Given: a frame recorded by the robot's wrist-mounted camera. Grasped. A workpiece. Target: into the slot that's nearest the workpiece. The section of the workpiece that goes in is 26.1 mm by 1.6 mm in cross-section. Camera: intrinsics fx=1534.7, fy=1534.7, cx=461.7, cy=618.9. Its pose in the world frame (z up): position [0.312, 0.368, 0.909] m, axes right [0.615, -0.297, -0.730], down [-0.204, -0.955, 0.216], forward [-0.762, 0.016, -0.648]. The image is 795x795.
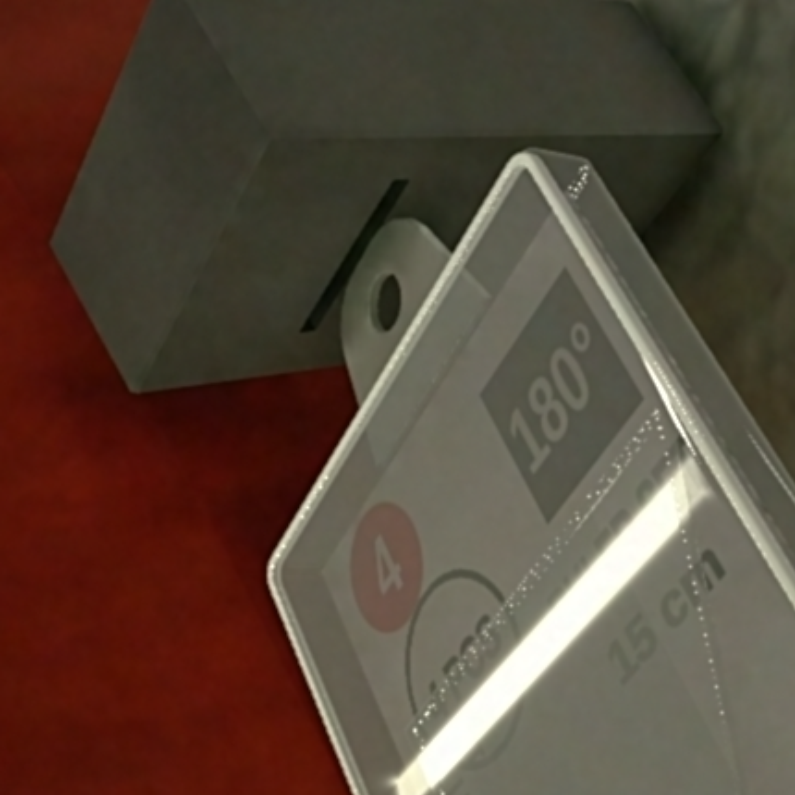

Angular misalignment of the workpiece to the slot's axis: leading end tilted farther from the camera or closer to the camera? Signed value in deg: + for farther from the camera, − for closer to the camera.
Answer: 12
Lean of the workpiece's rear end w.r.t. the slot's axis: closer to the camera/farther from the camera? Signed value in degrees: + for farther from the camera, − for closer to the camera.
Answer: -12
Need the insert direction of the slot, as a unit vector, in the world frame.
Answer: [-0.34, 0.94, 0.00]
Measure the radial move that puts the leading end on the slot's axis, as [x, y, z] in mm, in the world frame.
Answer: [-1.5, -0.5, 0.9]
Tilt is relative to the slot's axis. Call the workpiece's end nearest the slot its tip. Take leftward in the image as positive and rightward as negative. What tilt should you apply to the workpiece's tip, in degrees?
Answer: 4°
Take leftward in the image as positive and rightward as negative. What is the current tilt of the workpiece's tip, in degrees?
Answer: -4°
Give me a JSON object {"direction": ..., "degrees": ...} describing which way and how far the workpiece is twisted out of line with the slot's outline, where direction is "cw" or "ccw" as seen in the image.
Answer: {"direction": "cw", "degrees": 2}
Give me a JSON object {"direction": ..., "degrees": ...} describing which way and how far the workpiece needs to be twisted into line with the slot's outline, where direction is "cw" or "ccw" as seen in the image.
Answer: {"direction": "ccw", "degrees": 2}
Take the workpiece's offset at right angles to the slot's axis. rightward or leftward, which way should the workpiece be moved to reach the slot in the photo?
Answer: leftward
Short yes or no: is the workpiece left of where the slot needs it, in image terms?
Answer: No
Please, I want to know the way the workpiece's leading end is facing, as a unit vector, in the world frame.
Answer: [-0.42, 0.88, -0.21]
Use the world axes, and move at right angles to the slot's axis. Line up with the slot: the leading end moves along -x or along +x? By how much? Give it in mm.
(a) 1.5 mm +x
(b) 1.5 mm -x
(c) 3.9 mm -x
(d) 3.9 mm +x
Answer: b
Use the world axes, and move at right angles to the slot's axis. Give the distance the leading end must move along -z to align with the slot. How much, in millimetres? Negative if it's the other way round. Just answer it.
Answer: -0.9
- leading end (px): (366, 256)
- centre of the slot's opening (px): (351, 259)
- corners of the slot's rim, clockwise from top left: (392, 179), (411, 178), (315, 331), (297, 333)
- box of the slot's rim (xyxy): [297, 178, 411, 333]
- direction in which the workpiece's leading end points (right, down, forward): [-0.37, -0.80, 0.47]
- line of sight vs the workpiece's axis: 48°
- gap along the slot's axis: 1.0 mm
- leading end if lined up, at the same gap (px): (355, 265)
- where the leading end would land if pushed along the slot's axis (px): (362, 250)
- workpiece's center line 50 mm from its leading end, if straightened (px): (574, 590)
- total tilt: 13°
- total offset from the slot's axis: 1.8 mm
